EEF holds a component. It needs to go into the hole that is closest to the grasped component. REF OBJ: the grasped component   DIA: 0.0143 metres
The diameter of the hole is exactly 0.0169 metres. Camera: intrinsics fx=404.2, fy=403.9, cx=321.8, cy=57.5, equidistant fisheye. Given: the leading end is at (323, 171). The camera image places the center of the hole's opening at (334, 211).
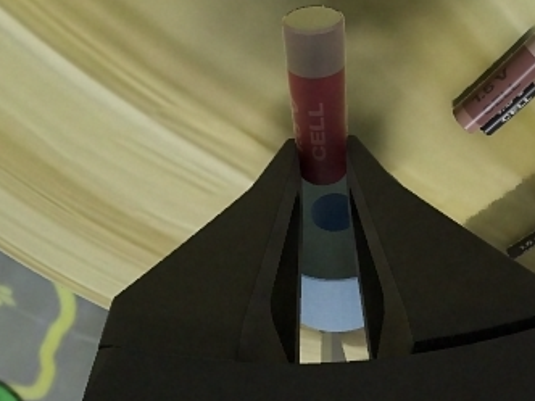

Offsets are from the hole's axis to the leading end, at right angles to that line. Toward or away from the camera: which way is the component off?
Toward the camera

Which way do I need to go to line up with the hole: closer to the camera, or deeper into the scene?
Deeper into the scene.

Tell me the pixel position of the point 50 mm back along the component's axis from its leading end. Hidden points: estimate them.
(313, 18)

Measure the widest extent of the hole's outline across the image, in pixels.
49 px

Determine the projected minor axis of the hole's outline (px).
38 px

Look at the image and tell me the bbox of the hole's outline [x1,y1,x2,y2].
[310, 193, 359, 231]

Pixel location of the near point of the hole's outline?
(335, 231)

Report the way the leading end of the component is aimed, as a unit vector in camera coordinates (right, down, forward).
[0.05, 0.85, 0.52]

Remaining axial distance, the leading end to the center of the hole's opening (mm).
24.2 mm

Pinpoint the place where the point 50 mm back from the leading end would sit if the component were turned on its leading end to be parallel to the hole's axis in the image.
(314, 18)

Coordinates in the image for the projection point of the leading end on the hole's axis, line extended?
(332, 163)

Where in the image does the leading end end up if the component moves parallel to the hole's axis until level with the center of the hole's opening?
(326, 218)
